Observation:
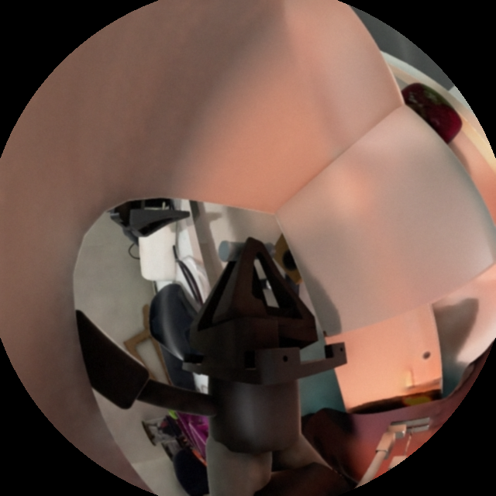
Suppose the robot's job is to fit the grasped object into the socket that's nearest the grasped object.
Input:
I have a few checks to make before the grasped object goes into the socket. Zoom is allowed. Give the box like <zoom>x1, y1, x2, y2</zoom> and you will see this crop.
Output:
<zoom>210, 200, 320, 310</zoom>
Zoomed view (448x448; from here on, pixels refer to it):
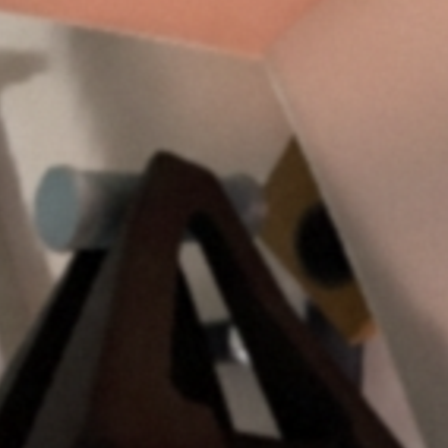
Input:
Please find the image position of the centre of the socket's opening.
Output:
(327, 245)
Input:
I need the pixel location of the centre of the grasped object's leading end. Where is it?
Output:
(241, 208)
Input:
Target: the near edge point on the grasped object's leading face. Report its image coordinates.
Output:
(268, 205)
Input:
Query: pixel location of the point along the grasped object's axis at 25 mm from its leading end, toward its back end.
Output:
(158, 209)
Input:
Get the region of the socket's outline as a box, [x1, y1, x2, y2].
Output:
[299, 208, 358, 281]
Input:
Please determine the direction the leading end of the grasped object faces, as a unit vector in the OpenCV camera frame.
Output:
[0.76, 0.01, 0.65]
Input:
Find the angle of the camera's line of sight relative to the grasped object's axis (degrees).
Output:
43
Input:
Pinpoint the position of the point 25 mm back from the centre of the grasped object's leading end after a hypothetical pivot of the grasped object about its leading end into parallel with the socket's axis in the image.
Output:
(157, 213)
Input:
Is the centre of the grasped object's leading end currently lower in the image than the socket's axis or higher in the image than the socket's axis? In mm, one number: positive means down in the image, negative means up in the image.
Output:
-10.7
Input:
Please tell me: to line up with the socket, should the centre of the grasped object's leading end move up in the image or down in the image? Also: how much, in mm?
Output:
10.7 mm down
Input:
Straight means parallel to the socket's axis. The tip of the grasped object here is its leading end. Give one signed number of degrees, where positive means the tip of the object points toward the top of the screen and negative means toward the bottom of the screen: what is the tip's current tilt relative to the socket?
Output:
-2
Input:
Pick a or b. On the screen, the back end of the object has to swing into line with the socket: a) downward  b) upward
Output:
a
